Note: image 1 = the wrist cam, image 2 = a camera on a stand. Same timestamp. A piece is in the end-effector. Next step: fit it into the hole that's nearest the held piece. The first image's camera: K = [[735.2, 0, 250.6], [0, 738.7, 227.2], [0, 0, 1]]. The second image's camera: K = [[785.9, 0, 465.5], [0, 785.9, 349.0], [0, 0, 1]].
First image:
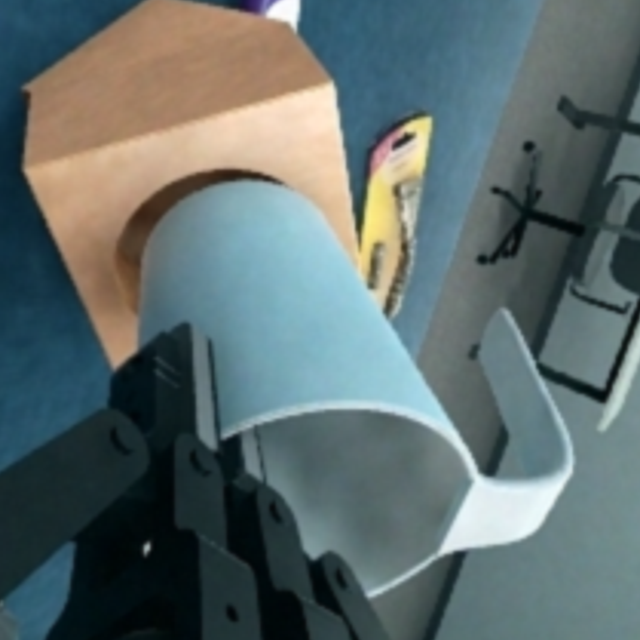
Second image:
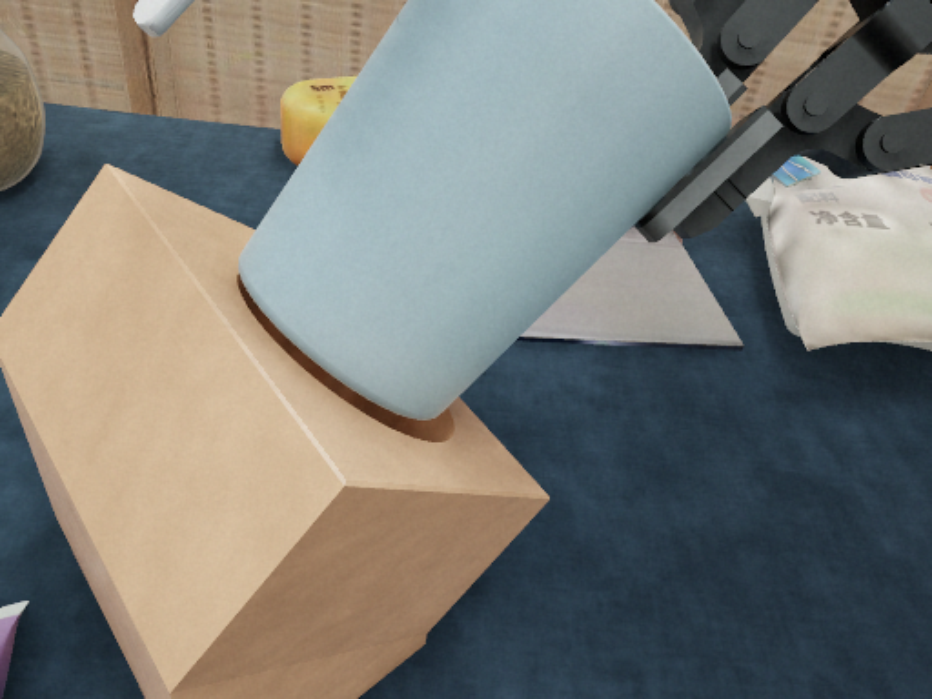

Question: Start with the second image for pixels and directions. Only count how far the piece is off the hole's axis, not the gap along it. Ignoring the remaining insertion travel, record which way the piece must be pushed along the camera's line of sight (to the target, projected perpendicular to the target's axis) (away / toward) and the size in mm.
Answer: Away, 4 mm
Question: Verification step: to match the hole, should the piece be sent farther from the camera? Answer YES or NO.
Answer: YES
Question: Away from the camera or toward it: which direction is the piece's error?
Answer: Toward the camera.
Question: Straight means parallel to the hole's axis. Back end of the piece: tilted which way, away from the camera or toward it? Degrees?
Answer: Away from the camera, 1.9°
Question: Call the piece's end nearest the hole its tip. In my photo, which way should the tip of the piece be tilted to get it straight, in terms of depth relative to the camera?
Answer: Away from the camera
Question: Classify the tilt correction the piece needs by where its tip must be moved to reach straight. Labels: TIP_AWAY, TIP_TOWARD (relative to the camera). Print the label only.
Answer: TIP_AWAY
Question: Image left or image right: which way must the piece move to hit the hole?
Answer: Image right
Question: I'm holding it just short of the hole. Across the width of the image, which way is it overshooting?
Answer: To the left.
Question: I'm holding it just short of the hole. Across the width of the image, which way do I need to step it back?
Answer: To the right.
